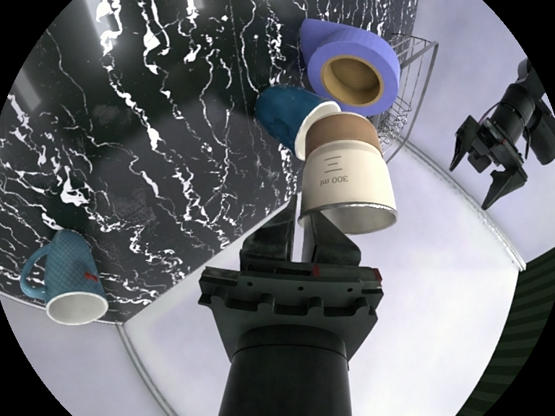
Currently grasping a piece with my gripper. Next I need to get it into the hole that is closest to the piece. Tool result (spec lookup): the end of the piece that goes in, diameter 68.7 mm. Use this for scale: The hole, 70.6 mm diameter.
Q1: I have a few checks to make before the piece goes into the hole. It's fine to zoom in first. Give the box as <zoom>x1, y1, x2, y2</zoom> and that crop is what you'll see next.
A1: <zoom>210, 0, 500, 290</zoom>
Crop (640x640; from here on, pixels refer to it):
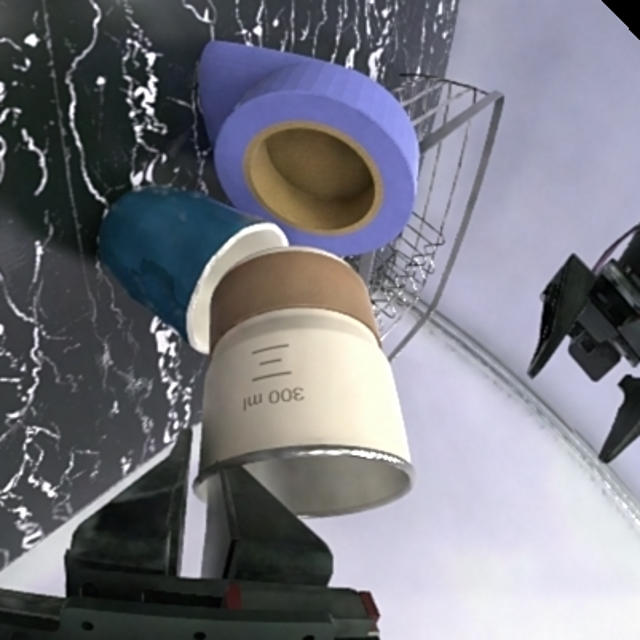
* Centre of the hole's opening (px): (311, 182)
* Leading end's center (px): (288, 298)
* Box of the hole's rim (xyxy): [250, 127, 374, 229]
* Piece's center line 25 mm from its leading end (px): (294, 345)
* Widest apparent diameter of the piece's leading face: 147 px
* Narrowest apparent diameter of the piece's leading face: 97 px
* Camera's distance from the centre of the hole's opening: 26.3 cm
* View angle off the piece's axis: 49 degrees
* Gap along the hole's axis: 89 mm
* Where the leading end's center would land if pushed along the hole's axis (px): (329, 183)
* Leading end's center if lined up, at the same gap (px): (266, 294)
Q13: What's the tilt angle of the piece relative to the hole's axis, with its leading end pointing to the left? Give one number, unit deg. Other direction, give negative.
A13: +21
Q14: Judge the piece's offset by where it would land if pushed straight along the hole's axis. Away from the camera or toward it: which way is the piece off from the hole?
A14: toward
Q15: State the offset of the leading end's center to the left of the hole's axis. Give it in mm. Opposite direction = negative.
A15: -9
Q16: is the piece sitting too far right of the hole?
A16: yes
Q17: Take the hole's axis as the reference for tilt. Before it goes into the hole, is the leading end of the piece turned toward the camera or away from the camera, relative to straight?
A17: away
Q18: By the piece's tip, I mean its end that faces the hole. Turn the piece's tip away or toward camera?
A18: toward
